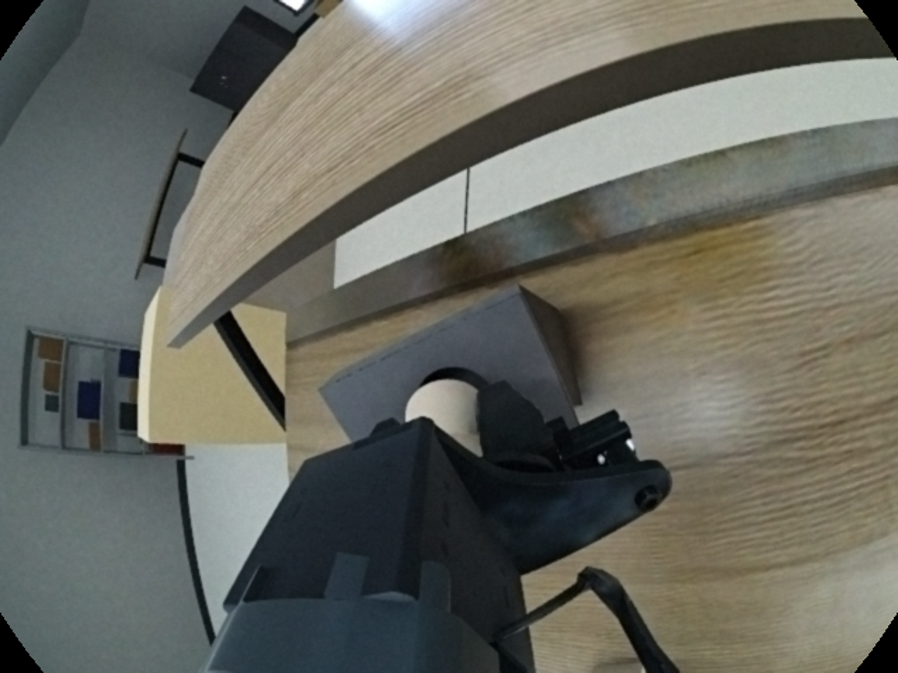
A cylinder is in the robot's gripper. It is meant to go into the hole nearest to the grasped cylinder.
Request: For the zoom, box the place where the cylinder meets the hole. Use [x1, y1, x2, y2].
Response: [350, 340, 500, 490]
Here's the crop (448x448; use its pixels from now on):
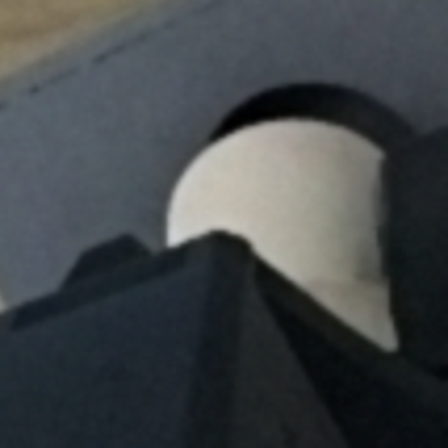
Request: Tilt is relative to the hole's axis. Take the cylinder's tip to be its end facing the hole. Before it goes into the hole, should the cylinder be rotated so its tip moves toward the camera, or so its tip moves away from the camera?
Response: It should be rotated so its tip moves away from the camera.
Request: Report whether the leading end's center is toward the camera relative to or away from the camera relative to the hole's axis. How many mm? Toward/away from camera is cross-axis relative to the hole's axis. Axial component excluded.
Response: 1.3 mm toward
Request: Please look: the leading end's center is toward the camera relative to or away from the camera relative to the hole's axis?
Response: toward
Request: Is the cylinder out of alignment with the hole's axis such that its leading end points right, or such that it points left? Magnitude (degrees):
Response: 12° left
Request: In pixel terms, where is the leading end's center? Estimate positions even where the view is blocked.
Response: (289, 220)
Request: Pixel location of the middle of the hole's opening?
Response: (315, 193)
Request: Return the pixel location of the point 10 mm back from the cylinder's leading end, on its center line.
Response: (292, 267)
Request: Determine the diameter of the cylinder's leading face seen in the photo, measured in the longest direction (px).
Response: 239
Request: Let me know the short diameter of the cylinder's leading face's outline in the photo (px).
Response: 191
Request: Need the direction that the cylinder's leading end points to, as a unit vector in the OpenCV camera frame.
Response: [-0.05, -0.39, 0.92]
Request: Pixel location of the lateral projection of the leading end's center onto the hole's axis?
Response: (303, 233)
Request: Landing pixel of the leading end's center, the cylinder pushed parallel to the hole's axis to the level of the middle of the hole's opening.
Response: (301, 180)
